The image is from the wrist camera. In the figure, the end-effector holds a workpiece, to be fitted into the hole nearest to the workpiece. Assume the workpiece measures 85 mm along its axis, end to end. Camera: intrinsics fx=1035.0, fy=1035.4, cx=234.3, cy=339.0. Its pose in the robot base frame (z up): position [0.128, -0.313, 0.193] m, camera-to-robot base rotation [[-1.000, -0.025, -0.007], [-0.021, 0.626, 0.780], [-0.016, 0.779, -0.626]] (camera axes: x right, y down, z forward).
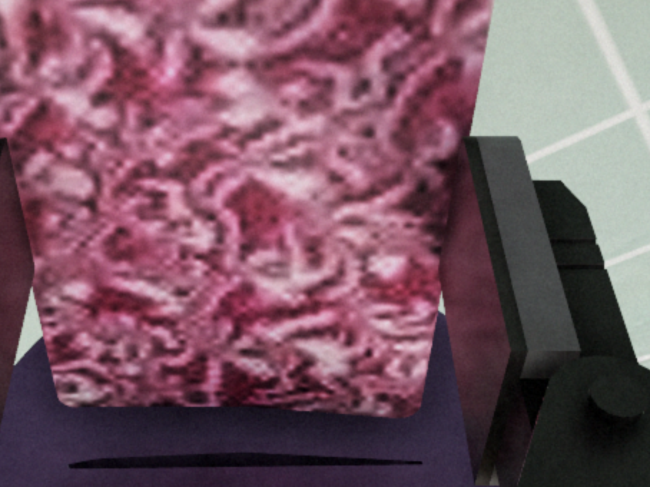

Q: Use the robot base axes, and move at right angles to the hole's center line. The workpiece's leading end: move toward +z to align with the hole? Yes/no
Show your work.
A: Move to the right ≈ -0.3 mm, along [-0.99, -0.09, -0.12]
Move further from the camera ≈ -4.6 mm, along [0.12, 0.01, -0.99]
z: -0.3 × -0.12 + -4.6 × -0.99 = 4.6 mm
=> yes
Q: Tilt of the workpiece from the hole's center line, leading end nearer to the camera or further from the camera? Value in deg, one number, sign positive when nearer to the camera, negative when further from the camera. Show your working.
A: If it were straight, the workpiece would be seen about 35° from end-on
It's seen about 39° from end-on
Its tail end leans 39 - 35 = 4° further from the camera, so its leading end points nearer to the camera
=> 4
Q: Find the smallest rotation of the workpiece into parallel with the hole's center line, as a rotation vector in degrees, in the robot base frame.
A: [-4, 0, 3]
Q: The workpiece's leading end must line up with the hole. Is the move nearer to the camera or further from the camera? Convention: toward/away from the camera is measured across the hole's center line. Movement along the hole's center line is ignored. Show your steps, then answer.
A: Leading end at [238, 409], hole at [242, 459]
Gap along the axis ≈ 7.2 mm
Pushed straight in, it lands at [241, 435]
Its miss has a component of 24.2 px further from the camera
Scale that way ≈ 5.24 px/mm
Offset = 24.2 / 5.24 = 4.6 mm
=> nearer
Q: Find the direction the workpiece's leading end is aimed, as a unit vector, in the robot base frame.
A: [-0.04, 1.00, 0.07]
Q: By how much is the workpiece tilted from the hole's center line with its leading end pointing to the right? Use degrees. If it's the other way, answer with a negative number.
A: -4
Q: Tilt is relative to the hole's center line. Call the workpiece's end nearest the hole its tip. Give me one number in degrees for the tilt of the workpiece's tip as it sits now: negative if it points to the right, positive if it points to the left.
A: +4°
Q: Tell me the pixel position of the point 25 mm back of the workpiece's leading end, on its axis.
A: [236, 296]
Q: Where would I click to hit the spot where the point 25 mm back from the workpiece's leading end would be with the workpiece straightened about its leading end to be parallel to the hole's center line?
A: [225, 305]
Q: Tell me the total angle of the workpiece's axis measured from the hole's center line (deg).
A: 5
